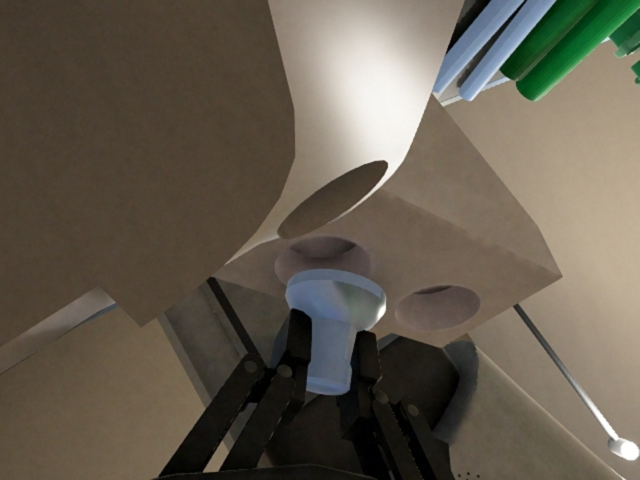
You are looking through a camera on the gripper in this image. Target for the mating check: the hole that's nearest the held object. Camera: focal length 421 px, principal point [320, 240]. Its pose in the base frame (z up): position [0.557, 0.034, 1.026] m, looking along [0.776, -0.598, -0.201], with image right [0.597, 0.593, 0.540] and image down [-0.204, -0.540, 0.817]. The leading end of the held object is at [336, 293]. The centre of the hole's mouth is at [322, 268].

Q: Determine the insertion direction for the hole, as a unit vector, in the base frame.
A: [0.65, 0.00, -0.76]

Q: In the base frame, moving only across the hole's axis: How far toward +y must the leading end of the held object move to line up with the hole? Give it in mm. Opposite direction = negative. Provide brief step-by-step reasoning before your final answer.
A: Move to the right ≈ -4.5 mm, along [0.59, 0.63, 0.51]
Move away from the viewer ≈ 0.0 mm, along [0.47, -0.78, 0.41]
y: -4.5 × 0.63 + 0.0 × -0.78 = -2.8 mm
So: -2.8

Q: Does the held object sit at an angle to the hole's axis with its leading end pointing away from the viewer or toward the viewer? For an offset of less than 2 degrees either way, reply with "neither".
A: Toward

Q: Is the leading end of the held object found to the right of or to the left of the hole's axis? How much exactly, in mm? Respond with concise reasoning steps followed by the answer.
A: Leading end at [336, 293], hole at [322, 268]
Gap along the axis ≈ 11.3 mm
Pushed straight in, it lands at [334, 268]
Its miss has a component of 12.0 px to the right
Scale that way ≈ 2.69 px/mm
Offset = 12.0 / 2.69 = 4.5 mm
So: Right, 4.5 mm

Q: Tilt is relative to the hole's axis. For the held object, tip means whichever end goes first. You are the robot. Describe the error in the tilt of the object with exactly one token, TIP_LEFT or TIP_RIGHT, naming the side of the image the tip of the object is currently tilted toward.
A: TIP_RIGHT

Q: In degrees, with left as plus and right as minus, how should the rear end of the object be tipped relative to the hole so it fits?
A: -11°

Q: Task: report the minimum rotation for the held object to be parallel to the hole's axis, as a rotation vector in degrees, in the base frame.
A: [-10, 3, -9]

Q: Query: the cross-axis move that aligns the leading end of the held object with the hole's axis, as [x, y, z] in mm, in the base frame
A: [-2.6, -2.8, -2.3]

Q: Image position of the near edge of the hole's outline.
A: [321, 236]

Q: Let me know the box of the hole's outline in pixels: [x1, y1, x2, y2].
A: [274, 236, 371, 295]

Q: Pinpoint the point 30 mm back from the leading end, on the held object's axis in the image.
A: [322, 378]

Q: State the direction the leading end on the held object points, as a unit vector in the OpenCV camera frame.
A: [0.16, -0.83, 0.53]

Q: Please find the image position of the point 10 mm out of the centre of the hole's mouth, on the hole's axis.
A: [323, 290]

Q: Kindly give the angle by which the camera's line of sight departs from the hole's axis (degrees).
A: 53 degrees
